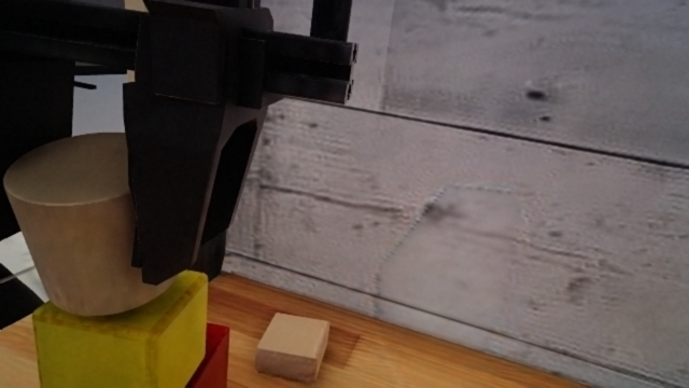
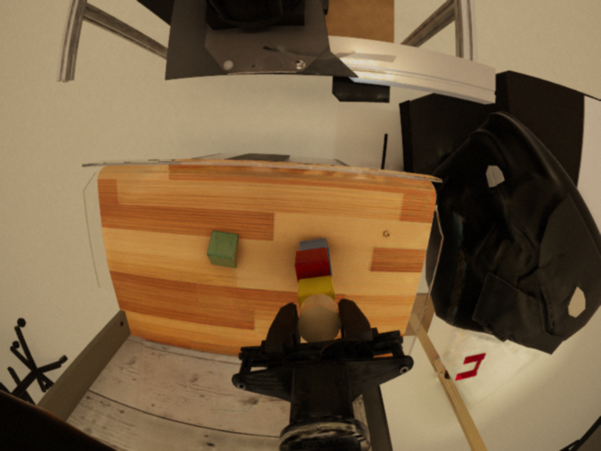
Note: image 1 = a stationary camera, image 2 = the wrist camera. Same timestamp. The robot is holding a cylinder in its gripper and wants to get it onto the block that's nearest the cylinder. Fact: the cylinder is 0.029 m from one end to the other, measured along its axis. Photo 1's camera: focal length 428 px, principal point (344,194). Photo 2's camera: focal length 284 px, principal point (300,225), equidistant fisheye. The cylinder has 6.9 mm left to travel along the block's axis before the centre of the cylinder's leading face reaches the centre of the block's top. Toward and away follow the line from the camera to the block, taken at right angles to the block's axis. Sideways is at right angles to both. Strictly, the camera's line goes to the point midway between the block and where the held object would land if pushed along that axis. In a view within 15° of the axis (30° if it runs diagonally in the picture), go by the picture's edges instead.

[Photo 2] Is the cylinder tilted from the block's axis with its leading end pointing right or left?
Right
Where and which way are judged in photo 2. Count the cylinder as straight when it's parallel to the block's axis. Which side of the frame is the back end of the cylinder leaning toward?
Left
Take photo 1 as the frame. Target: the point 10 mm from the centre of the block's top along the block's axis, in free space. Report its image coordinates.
(126,252)
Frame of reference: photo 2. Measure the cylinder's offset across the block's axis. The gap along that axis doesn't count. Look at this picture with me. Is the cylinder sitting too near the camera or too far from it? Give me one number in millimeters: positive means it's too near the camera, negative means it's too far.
+2.8 mm
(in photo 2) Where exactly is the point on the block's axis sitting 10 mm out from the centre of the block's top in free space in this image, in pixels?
(318,316)
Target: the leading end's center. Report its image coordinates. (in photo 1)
(117,268)
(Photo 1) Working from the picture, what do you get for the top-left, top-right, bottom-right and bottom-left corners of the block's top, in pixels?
(27,311), (110,252), (208,269), (152,335)
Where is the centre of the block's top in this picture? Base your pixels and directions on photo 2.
(318,309)
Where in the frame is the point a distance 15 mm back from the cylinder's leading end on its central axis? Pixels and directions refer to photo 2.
(319,318)
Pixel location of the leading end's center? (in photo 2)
(319,311)
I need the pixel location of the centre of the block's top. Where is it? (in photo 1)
(128,288)
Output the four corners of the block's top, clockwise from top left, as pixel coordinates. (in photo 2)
(297,296), (334,291), (337,321), (303,326)
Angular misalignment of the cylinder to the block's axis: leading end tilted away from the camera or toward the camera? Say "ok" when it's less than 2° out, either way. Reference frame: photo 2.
Away
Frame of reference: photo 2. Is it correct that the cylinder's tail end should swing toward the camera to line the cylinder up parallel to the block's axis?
No
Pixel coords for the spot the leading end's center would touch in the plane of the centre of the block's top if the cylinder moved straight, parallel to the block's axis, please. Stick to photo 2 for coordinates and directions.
(318,306)
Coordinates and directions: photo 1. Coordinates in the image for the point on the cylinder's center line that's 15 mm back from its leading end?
(105,218)
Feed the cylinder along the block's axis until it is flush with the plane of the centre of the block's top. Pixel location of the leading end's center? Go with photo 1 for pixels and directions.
(119,293)
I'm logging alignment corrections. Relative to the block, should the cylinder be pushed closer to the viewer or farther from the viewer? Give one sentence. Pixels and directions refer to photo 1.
It should be pushed farther from the viewer.
